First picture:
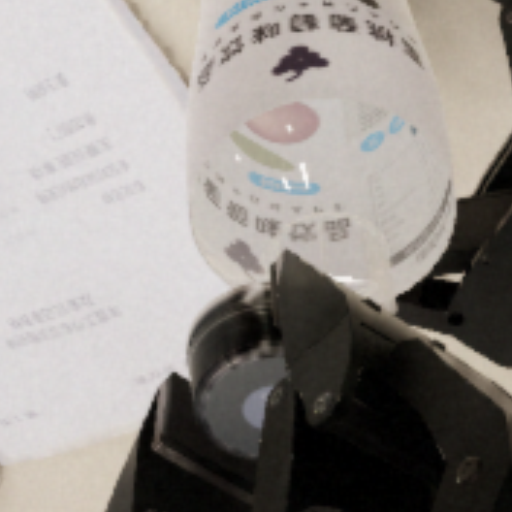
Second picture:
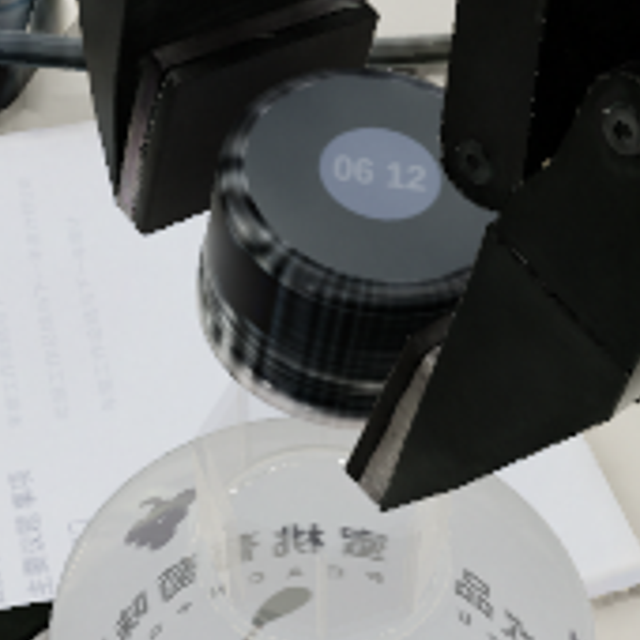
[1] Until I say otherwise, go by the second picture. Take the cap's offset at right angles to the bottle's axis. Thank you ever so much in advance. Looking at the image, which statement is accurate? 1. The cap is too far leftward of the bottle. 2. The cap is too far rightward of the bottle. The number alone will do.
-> 2
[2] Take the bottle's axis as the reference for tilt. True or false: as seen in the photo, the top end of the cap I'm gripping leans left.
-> False
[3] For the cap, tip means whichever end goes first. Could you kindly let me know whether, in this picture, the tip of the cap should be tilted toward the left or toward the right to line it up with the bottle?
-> The tip should be tilted toward the right.
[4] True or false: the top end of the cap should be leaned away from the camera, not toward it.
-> True
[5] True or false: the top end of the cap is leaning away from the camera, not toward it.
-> False
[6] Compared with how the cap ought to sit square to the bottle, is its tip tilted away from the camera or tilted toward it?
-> Away from the camera
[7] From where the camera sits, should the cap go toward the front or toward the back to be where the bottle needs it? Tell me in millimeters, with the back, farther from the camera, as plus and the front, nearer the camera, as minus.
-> -14.2 mm
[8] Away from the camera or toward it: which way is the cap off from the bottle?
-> away
